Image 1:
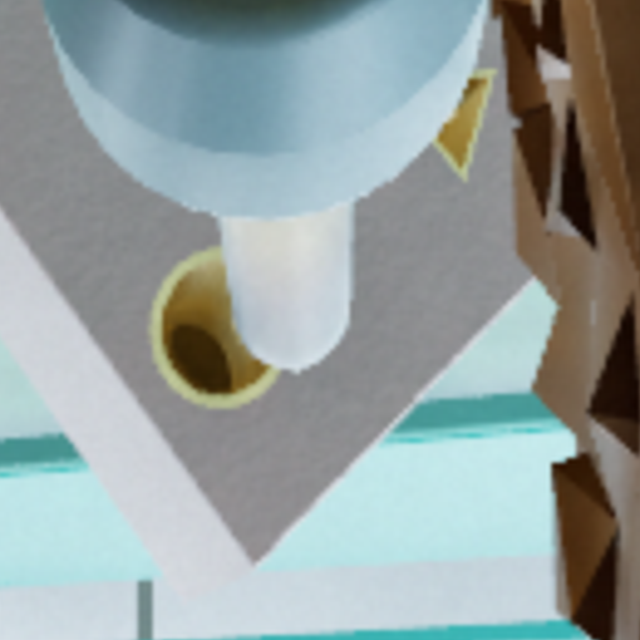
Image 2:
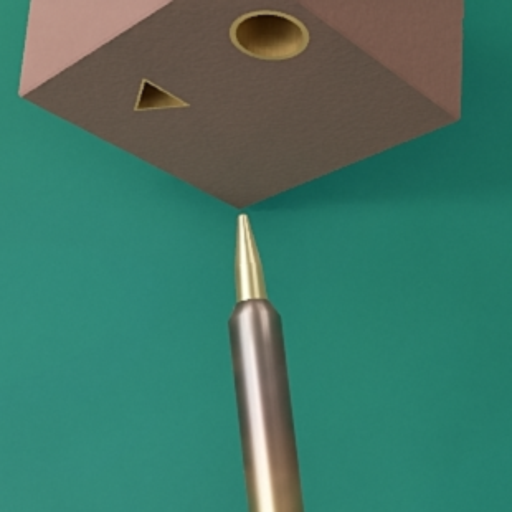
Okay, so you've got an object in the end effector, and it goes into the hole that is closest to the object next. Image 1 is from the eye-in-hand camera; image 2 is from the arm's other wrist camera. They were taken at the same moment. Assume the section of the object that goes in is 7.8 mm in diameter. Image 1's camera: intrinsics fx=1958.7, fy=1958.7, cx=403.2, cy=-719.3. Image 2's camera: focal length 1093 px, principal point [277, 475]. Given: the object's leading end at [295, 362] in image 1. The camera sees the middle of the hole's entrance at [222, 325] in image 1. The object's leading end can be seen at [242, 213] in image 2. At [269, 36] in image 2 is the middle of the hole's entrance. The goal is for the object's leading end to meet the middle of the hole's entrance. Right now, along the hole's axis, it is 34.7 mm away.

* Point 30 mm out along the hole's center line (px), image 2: [256, 208]
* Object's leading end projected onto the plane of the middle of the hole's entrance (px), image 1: [233, 422]

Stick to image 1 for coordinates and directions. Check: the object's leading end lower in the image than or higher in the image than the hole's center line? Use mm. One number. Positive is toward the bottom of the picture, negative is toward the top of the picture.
7.4

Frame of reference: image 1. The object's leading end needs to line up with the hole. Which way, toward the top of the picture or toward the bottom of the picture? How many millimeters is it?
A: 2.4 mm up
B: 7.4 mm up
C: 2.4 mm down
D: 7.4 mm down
B
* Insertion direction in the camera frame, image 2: [0.06, -0.97, 0.22]
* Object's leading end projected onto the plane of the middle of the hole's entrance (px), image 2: [258, 6]

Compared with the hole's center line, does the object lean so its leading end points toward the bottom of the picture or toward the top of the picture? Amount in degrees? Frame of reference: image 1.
Down, 4.4°
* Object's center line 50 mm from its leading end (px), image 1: [281, 138]
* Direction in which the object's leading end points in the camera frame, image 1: [-0.03, 0.66, 0.75]
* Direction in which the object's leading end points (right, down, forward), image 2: [-0.11, -0.98, 0.15]
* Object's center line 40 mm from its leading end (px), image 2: [272, 482]
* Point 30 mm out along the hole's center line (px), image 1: [271, 261]

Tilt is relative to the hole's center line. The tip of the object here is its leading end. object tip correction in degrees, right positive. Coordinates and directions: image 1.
-10.0

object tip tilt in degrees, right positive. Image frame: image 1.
10.0

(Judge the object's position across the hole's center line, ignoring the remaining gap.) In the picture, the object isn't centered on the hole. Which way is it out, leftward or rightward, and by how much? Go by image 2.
Leftward, 2.1 mm
